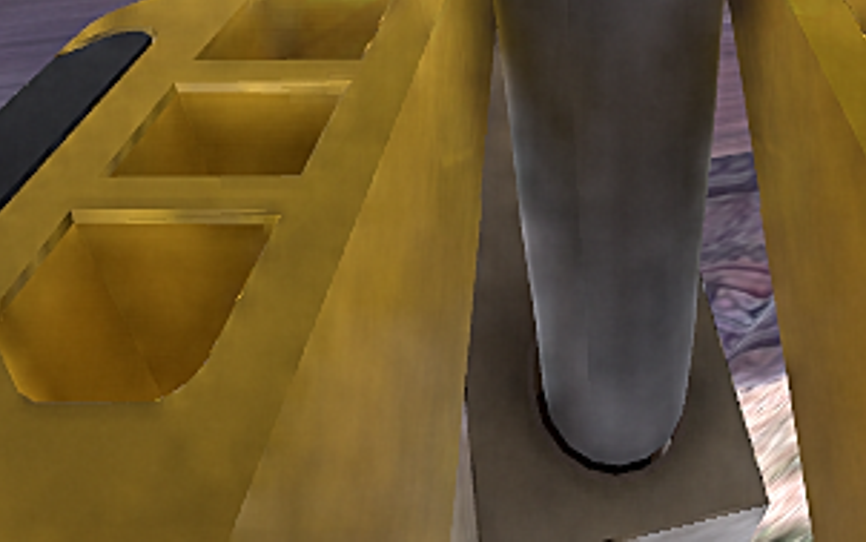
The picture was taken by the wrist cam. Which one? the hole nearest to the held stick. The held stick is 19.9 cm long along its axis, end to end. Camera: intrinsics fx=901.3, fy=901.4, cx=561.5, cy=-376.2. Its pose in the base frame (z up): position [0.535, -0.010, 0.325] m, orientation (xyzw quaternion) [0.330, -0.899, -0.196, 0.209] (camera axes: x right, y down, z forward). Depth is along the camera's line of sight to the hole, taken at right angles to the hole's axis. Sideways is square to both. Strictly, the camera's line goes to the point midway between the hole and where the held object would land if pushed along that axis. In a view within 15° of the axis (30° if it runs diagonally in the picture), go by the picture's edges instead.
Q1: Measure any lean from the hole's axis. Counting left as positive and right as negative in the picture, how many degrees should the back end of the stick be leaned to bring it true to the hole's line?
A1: -7°
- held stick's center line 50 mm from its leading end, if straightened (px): (670, 190)
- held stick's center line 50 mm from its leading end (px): (611, 219)
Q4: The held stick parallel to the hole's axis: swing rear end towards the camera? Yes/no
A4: no
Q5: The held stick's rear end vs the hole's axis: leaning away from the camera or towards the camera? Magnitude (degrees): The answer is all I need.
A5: towards, 8°
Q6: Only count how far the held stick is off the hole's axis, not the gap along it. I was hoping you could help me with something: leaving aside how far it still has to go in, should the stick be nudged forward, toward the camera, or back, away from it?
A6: back
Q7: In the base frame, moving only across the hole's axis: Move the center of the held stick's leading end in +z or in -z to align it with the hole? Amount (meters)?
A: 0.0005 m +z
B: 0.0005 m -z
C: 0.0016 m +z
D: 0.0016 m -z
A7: D
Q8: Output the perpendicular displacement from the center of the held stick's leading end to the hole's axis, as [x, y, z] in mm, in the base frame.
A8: [-0.5, -0.3, -1.6]
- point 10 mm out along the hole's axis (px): (618, 346)
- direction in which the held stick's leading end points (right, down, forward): [0.04, 0.84, 0.54]
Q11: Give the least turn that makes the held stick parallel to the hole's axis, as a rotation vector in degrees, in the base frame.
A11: [2, 1, -10]
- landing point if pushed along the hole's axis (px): (608, 388)
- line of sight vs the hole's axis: 23°
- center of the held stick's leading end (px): (614, 370)
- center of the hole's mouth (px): (609, 376)
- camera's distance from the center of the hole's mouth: 19.2 cm
